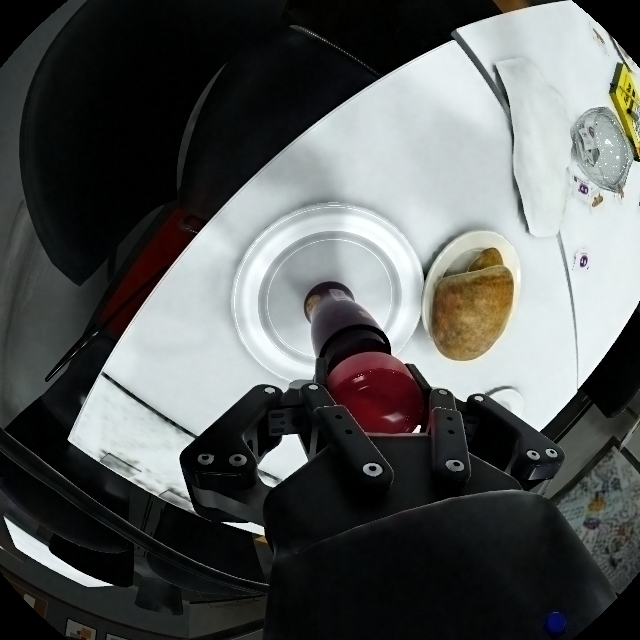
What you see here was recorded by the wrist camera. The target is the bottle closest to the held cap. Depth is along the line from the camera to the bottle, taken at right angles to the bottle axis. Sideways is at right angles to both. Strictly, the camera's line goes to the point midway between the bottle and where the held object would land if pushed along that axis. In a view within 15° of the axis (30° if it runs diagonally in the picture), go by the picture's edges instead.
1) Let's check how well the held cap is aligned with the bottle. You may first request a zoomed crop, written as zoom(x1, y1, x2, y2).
zoom(270, 300, 440, 470)
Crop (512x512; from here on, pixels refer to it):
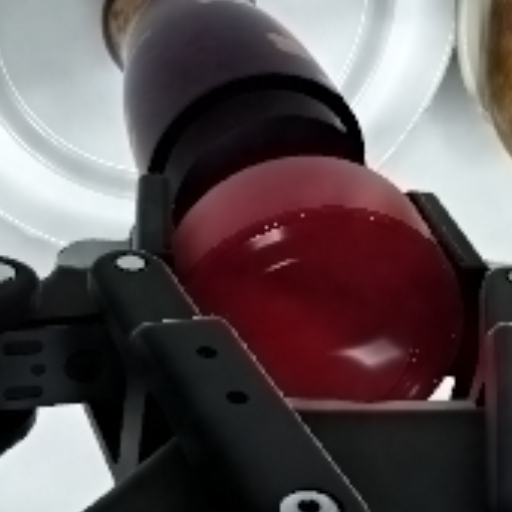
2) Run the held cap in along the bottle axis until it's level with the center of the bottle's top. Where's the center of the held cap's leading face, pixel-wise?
(263, 208)
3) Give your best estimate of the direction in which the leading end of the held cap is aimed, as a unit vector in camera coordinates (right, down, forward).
[0.02, -0.27, 0.96]
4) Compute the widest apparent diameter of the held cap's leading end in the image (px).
272
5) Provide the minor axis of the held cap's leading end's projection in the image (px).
228
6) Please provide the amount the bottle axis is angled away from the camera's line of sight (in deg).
38.6
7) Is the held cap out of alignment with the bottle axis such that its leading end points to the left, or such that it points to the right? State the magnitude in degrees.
5.2° right
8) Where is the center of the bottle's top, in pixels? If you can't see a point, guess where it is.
(273, 205)
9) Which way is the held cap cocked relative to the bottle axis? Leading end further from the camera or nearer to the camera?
Further
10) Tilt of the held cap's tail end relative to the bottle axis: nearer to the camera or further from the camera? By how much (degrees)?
12.4° nearer
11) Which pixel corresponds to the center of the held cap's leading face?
(298, 280)
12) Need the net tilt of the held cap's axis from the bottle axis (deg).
13.4
